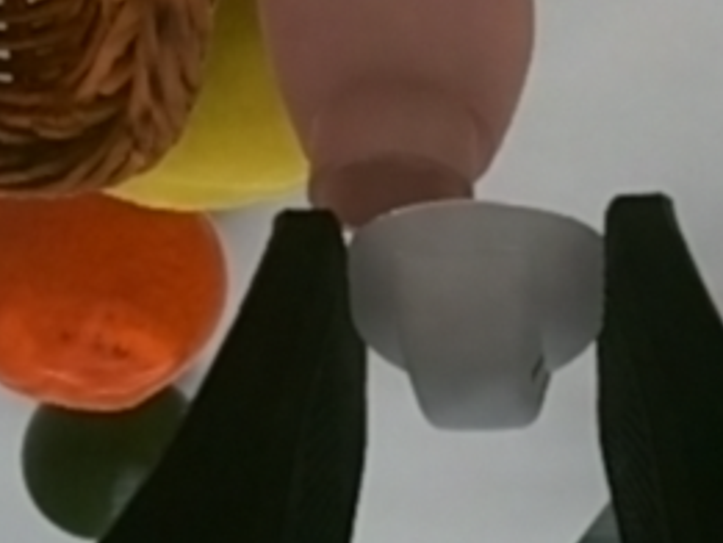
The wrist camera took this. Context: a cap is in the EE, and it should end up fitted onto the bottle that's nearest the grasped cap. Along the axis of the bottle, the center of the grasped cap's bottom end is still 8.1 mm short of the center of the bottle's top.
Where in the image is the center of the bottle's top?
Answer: (390, 198)
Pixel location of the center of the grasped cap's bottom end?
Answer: (478, 249)
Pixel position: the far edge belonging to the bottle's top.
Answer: (391, 241)
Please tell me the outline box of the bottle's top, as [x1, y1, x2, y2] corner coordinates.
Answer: [305, 150, 476, 241]
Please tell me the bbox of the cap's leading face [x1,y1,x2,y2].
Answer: [346, 195, 610, 294]
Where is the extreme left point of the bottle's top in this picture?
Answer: (306, 195)
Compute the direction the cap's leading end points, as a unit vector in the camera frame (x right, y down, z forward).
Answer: [-0.02, -0.88, 0.47]
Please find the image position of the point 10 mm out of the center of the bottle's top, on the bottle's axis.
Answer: (386, 276)
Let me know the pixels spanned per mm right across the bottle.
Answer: 8.9
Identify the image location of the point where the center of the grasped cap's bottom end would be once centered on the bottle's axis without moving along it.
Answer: (387, 261)
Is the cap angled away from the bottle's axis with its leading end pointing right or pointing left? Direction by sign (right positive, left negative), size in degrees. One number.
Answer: 0
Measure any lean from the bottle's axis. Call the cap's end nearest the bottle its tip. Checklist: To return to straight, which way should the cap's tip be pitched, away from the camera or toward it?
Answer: The tip should be pitched 8° away from the camera.
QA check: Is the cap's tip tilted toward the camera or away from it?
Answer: The tip is tilted 8° toward the camera.
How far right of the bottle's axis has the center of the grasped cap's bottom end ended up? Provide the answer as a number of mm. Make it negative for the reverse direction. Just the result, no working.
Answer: +9.8
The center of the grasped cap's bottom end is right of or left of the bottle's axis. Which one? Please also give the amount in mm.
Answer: Right, 9.8 mm
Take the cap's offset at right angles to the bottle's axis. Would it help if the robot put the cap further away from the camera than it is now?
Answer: Yes
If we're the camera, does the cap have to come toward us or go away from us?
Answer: away from us
